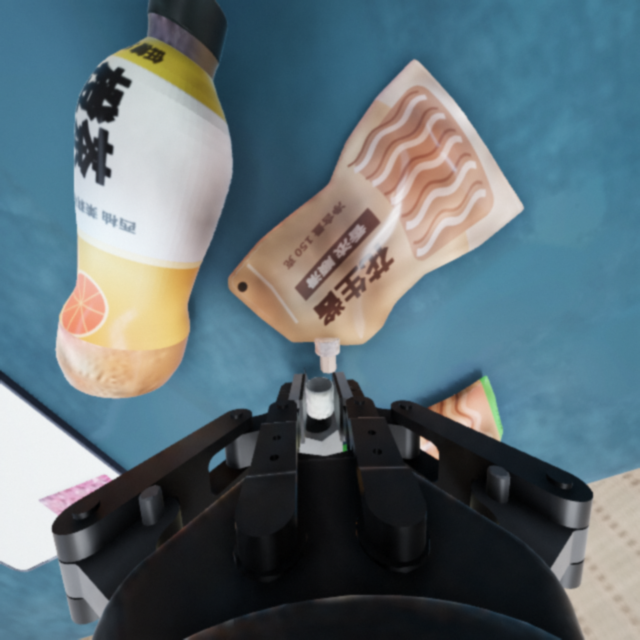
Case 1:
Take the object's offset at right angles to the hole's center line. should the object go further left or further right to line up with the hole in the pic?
further left

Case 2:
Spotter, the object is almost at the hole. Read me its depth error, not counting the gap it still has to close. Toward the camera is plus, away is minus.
+1.8 mm

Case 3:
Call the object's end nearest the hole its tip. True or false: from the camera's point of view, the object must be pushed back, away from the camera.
True

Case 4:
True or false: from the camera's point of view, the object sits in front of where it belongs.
True
